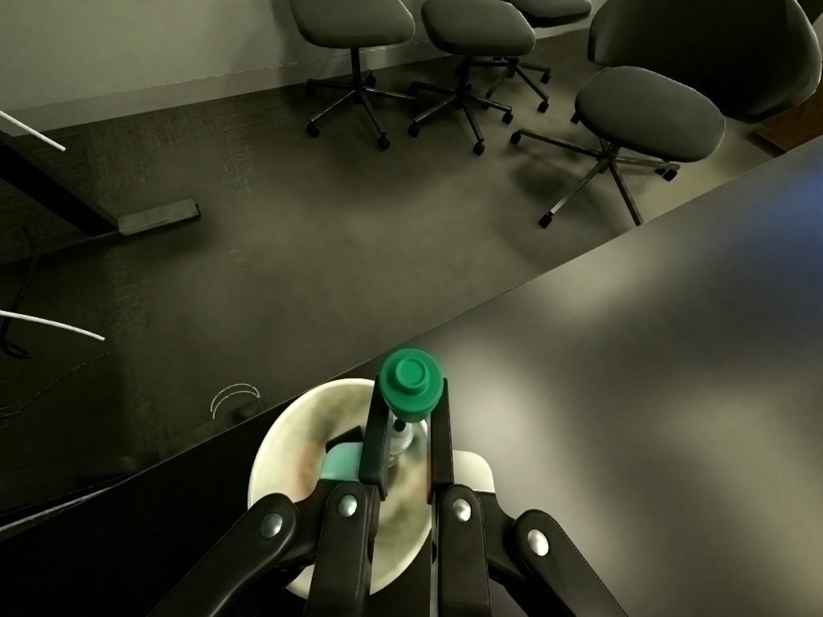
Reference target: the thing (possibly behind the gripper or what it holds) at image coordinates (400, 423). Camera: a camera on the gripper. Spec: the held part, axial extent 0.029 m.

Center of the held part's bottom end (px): (410, 398)
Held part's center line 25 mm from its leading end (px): (411, 373)
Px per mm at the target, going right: 2.3
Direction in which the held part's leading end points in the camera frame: [-0.01, 0.55, 0.83]
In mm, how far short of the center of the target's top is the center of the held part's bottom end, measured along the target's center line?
Unclear when looking along the axis: about 20 to 34 mm. A side view would settle it.
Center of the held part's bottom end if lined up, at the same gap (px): (404, 417)
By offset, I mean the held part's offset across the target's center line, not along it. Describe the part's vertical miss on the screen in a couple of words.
Too far up
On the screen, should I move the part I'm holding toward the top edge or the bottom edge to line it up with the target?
bottom
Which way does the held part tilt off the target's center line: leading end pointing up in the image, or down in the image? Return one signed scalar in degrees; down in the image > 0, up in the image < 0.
7
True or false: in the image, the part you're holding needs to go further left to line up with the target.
True
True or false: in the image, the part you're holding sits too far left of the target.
False
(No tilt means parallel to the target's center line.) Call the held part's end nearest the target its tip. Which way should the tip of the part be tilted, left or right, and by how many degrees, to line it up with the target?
Left, 4 degrees
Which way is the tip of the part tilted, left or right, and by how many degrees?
Right, 4 degrees
